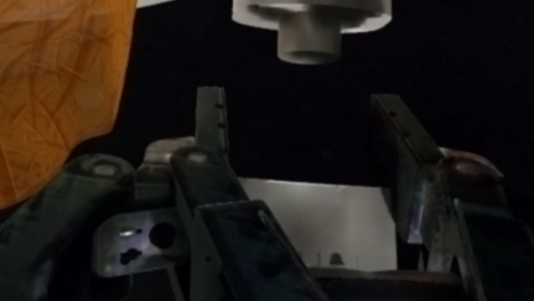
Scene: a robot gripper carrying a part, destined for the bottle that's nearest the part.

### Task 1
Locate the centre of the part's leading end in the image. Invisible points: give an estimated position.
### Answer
(299, 181)
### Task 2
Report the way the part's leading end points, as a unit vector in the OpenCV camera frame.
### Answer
[0.07, -0.96, 0.27]
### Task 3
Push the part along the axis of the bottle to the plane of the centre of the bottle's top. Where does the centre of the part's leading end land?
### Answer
(301, 50)
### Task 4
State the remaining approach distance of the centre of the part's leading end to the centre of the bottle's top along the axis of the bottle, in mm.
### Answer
35 mm
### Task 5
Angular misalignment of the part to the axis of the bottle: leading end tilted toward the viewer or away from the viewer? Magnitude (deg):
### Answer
0°
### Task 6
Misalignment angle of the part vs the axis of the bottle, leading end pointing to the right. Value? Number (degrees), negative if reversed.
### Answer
0
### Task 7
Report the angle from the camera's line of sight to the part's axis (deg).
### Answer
90°
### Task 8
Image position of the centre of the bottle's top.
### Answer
(309, 58)
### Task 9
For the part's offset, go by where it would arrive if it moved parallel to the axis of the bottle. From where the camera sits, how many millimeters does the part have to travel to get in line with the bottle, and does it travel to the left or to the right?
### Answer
2 mm, to the right
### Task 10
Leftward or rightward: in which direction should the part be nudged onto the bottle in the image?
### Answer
Rightward
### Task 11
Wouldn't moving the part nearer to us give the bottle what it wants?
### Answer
No
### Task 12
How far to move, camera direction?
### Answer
9 mm away from the camera.
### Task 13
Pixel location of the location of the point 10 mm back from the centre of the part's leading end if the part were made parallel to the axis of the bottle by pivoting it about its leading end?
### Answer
(299, 222)
